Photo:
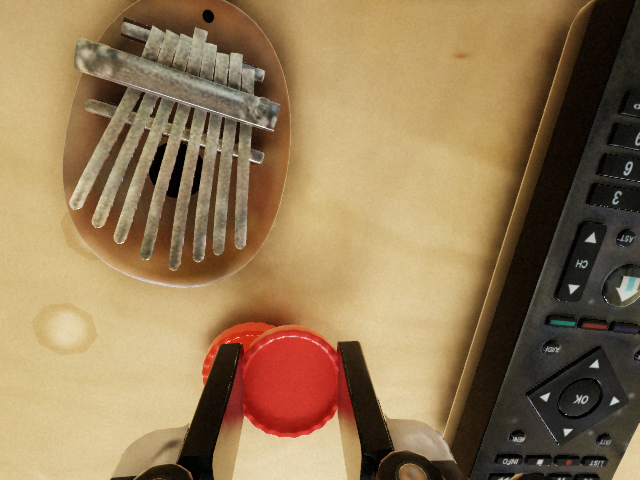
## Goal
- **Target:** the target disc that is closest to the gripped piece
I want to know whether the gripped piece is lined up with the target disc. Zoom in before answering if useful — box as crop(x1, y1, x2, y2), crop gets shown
crop(170, 200, 450, 480)
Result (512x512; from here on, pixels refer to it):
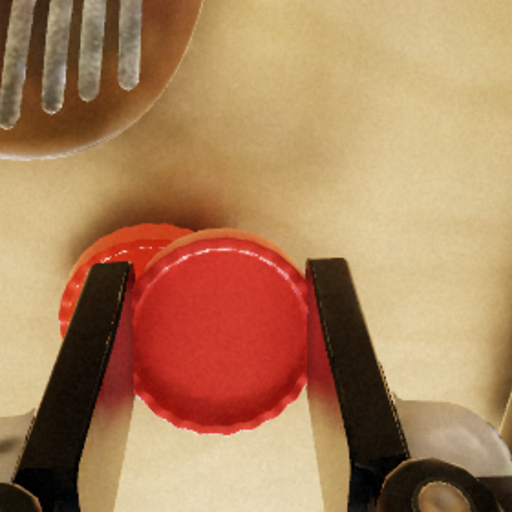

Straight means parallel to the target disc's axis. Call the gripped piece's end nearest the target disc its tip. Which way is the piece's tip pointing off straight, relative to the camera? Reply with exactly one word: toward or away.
away

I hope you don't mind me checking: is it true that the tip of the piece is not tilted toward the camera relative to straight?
Yes

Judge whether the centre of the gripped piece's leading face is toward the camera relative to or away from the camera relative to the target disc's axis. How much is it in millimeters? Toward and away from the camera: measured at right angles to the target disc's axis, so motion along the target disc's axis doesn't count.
toward, 4.9 mm

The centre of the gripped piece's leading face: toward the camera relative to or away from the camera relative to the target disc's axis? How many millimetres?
toward, 4.9 mm

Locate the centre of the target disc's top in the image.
(150, 319)

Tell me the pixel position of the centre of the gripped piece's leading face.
(221, 321)

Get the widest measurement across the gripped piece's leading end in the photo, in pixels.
192 px

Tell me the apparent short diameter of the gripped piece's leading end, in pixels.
185 px

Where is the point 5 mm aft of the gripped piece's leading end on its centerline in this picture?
(221, 335)

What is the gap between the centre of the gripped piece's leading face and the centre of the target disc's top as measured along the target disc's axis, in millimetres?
7.4 mm

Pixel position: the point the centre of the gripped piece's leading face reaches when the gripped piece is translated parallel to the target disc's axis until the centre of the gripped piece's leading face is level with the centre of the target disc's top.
(220, 294)

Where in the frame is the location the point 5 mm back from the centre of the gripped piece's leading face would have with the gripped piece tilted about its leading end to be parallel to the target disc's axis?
(222, 341)
